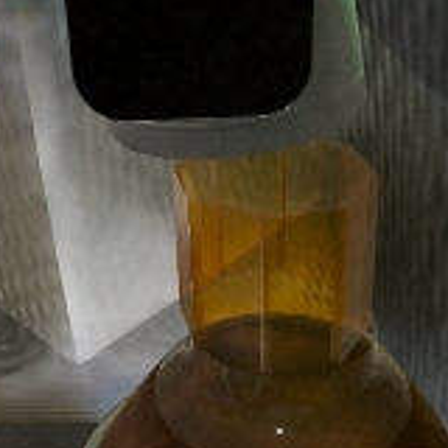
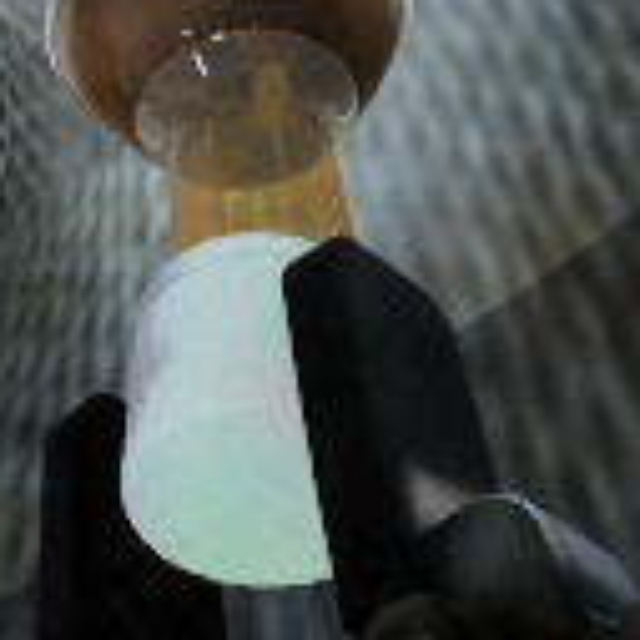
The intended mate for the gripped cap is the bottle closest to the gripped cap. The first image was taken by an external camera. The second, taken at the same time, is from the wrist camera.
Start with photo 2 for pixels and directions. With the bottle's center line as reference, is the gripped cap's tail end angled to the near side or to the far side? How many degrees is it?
Near side, 6°
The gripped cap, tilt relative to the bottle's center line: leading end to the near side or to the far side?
Far side
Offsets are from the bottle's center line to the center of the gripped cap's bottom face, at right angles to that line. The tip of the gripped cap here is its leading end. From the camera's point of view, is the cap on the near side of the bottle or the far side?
The near side.
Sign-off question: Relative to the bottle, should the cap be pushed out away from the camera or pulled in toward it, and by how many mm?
Out away from the camera, 3.9 mm
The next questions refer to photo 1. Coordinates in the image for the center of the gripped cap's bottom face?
(235,106)
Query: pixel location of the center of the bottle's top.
(274,170)
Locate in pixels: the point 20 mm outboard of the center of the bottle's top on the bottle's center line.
(273,9)
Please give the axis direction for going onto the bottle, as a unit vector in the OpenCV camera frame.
[0.01, 0.89, 0.46]
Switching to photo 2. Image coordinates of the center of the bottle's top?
(271,284)
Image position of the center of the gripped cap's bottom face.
(258,324)
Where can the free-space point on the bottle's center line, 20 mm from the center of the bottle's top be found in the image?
(292,426)
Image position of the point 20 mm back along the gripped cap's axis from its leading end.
(264,473)
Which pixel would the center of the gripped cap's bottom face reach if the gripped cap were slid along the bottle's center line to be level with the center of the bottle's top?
(251,268)
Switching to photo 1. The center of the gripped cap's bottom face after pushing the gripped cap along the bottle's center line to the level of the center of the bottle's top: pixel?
(237,169)
